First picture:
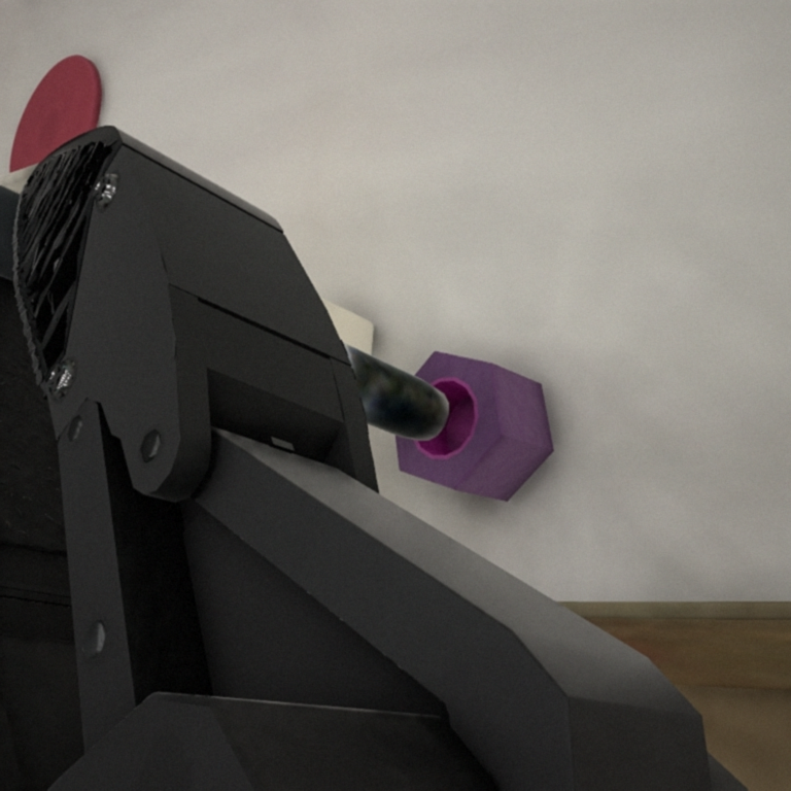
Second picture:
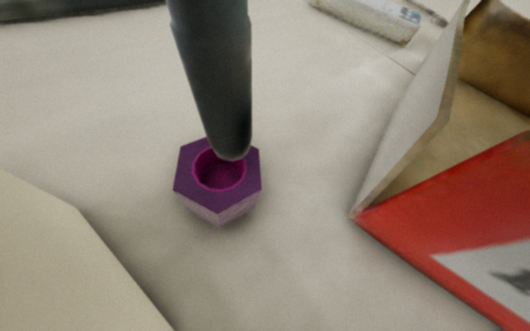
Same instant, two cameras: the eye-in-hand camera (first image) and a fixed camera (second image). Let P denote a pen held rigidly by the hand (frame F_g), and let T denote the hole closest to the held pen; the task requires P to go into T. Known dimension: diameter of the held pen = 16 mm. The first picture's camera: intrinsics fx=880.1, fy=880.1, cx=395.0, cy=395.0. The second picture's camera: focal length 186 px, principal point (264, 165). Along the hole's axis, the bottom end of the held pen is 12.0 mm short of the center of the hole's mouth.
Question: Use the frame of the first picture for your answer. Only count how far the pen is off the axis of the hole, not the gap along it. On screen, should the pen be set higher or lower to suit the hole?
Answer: higher
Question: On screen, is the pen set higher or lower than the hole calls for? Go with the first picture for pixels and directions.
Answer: lower
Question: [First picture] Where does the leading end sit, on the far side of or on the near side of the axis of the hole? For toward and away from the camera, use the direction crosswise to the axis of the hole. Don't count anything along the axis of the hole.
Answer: Near side
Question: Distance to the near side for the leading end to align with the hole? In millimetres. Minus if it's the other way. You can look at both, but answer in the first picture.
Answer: -5.5
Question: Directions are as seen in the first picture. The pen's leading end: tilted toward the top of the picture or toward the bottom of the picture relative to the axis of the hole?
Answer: Down
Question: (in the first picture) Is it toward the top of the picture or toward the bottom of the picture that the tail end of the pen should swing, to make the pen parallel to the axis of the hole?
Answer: Down
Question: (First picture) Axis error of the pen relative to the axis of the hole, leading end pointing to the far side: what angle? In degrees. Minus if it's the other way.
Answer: -4.8
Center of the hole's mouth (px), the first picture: (443, 417)
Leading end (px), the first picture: (430, 416)
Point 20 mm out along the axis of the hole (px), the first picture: (397, 403)
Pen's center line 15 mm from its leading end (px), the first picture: (392, 399)
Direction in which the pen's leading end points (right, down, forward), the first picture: [0.67, 0.30, 0.68]
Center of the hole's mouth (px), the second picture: (220, 166)
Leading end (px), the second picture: (232, 147)
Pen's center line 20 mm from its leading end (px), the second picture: (225, 108)
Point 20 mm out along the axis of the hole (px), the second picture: (217, 138)
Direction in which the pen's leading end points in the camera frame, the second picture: [-0.05, 0.52, 0.86]
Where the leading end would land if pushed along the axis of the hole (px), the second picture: (231, 162)
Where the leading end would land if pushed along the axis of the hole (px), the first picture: (457, 424)
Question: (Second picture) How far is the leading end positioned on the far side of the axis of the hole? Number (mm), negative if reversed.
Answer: 1.8
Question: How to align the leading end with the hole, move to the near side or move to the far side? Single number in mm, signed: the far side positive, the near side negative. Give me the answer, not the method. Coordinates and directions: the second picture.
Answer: -1.8
